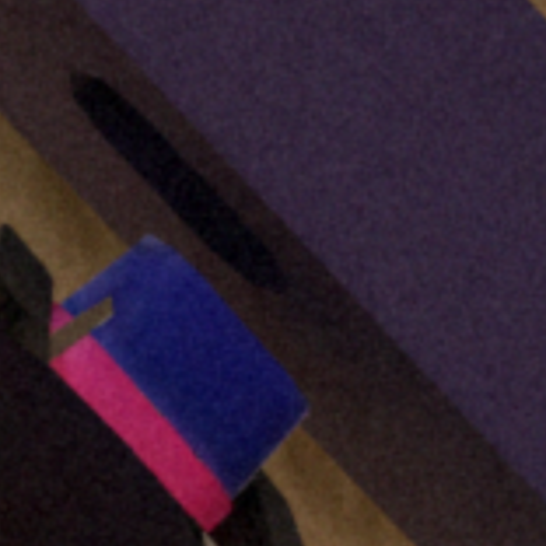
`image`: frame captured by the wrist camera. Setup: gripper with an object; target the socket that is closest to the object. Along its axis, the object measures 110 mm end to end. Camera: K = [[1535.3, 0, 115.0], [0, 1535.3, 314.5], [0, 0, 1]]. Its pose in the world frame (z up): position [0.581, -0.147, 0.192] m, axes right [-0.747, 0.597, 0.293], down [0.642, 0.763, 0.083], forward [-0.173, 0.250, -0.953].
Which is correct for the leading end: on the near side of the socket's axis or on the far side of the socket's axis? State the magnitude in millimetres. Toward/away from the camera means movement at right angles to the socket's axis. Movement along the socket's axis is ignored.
0 mm

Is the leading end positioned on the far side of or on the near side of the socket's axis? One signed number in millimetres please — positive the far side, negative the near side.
0

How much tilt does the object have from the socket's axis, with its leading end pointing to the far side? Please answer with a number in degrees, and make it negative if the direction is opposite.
0

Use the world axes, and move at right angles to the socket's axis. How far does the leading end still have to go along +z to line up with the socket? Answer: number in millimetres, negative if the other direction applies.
-3

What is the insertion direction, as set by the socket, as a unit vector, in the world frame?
[-1.00, -0.09, 0.00]

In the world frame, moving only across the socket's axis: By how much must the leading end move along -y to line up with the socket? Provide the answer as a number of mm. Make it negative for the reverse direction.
+12

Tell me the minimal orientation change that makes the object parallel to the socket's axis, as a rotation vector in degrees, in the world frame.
[0, -1, 2]

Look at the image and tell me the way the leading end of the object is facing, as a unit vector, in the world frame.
[-1.00, -0.05, 0.01]
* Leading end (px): [227, 325]
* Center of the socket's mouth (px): [177, 184]
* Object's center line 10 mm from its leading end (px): [151, 397]
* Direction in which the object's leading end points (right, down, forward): [0.72, -0.68, 0.15]
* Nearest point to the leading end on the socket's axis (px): [131, 231]
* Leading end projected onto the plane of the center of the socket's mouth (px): [272, 278]
